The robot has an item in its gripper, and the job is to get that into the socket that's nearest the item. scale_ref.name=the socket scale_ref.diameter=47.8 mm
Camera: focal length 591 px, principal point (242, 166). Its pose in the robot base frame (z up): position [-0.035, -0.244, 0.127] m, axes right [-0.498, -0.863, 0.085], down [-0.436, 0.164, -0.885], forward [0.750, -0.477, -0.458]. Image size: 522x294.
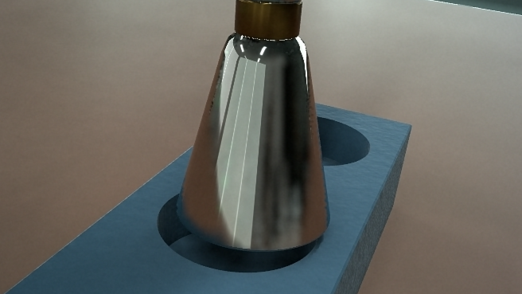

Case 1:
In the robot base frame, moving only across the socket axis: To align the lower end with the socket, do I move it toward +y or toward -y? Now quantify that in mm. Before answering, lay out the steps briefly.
Move to the right ≈ -4.1 mm, along [-0.55, -0.84, 0.00]
Move away from the viewer ≈ -2.0 mm, along [0.84, -0.55, 0.00]
y: -4.1 × -0.84 + -2.0 × -0.55 = 4.5 mm
=> +y, 4.5 mm
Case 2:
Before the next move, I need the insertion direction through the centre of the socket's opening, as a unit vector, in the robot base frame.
[0.00, 0.00, -1.00]
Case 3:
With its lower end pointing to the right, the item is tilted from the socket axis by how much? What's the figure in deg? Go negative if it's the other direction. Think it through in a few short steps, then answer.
Lower end at (253, 210)
50 mm back along its center line: (265, 42)
If it were straight, that would be at (271, 45)
The difference has a component of 5.4 px to the left
At about 3.83 px/mm, that's 5.4 / 3.83 = 1.4 mm
Its upper end leans asin(1.4 / 50) = 2° that way, so its lower end points to the right
=> 2
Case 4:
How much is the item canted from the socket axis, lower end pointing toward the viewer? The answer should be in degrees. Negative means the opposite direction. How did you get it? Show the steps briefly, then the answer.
Lower end at (253, 210)
50 mm back along its center line: (265, 42)
If it were straight, that would be at (271, 45)
The difference has a component of 2.7 px away from the viewer
At about 1.04 px/mm, that's 2.7 / 1.04 = 2.6 mm
Its upper end leans asin(2.6 / 50) = 3° that way, so its lower end points toward the viewer
=> 3
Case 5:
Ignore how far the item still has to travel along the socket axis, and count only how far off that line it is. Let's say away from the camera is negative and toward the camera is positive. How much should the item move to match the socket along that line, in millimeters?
+2.0 mm
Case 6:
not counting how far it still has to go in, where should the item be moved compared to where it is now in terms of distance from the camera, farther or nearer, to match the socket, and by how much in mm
nearer, 2.0 mm
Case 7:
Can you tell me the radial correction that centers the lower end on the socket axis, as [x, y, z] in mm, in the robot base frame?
[0.6, 4.5, 0.0]
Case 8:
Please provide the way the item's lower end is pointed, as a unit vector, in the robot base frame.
[-0.06, 0.01, -1.00]
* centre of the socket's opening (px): (238, 222)
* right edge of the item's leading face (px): (329, 216)
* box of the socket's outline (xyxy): [156, 183, 318, 272]
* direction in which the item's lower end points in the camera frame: [-0.06, 0.91, 0.41]
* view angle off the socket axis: 57°
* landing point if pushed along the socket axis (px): (252, 220)
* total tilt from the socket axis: 3°
